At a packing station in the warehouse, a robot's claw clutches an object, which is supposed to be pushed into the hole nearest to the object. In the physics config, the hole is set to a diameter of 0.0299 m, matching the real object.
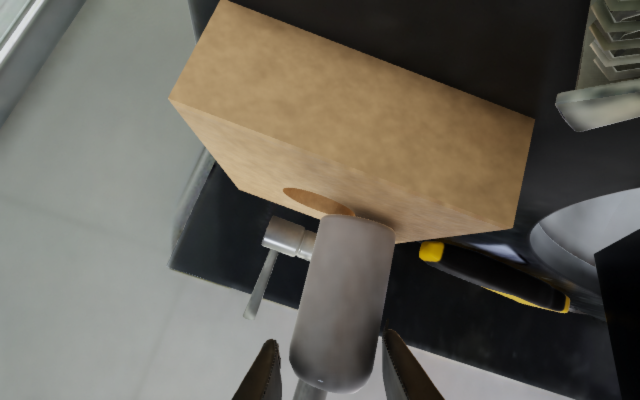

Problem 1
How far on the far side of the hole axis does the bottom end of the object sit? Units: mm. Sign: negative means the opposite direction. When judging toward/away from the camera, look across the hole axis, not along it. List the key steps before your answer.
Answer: Leading end at (358, 224), hole at (318, 203)
Gap along the axis ≈ 2.7 mm
Pushed straight in, it lands at (360, 217)
Its miss has a component of 0.8 px to the near side
Scale that way ≈ 0.52 px/mm
Offset = 0.8 / 0.52 = 1.5 mm
=> -1.5
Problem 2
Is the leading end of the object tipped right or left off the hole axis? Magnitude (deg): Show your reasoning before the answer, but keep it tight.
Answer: Leading end at (358, 224)
50 mm back along its center line: (328, 366)
If it were straight, that would be at (313, 360)
The difference has a component of 15.6 px right
At about 2.97 px/mm, that's 15.6 / 2.97 = 5.3 mm
Its back end leans asin(5.3 / 50) = 6° that way, so its leading end points left
=> 6° left
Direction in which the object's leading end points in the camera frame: [0.24, -0.94, 0.24]
